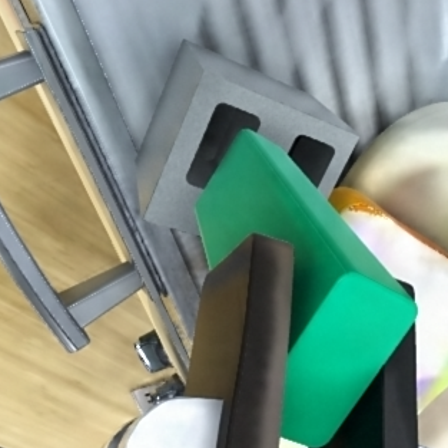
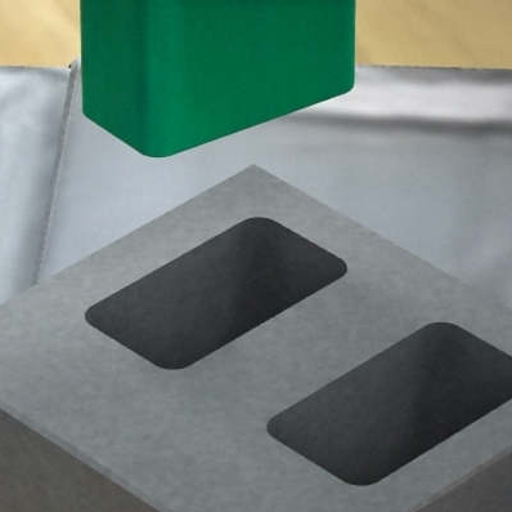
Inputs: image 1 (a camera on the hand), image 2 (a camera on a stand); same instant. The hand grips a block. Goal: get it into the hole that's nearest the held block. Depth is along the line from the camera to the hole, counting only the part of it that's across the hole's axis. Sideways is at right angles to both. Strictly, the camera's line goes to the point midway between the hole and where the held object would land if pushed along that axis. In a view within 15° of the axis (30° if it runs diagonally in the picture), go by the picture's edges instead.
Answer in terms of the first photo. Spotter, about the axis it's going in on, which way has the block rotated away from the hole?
Clockwise
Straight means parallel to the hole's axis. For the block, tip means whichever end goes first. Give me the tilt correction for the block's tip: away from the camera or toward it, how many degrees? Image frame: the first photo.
Toward the camera, 5°
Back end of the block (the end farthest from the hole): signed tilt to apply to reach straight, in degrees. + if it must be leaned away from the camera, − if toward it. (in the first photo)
5°
